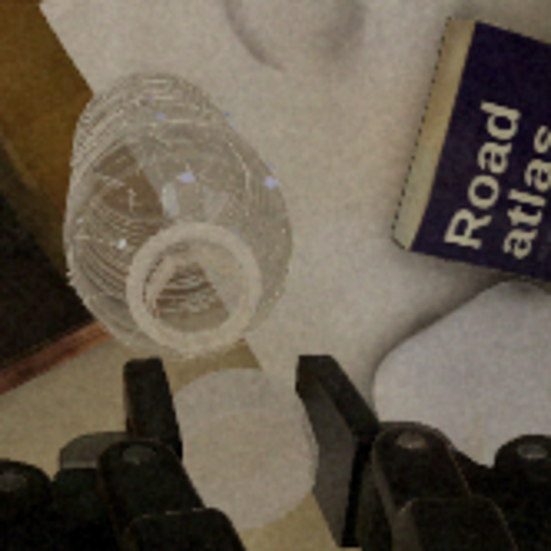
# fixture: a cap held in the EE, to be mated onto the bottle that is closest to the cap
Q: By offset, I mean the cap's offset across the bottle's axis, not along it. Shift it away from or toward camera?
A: Toward
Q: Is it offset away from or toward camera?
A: Away
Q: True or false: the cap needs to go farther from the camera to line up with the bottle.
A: False
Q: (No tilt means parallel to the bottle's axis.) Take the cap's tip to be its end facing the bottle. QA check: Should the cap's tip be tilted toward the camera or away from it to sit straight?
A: The tip should be tilted 6° away from the camera.
